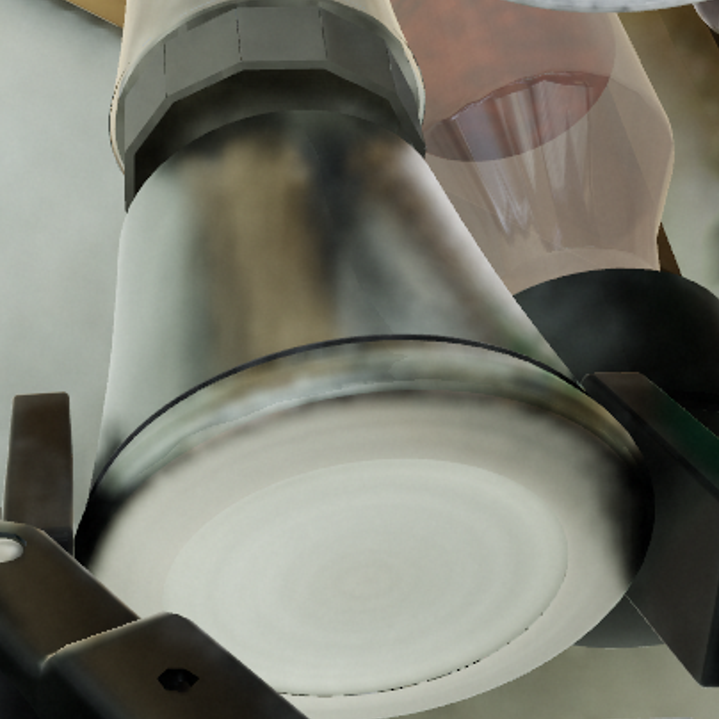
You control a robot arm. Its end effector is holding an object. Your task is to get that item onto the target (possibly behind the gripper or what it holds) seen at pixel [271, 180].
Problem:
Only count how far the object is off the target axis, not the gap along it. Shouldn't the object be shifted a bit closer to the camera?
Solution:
Yes
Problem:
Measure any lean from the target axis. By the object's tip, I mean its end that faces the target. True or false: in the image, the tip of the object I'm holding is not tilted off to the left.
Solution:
False
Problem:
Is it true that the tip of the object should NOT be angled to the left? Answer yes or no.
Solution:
yes
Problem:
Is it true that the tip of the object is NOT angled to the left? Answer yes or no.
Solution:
no
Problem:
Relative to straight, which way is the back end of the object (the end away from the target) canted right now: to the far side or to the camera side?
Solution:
Camera side
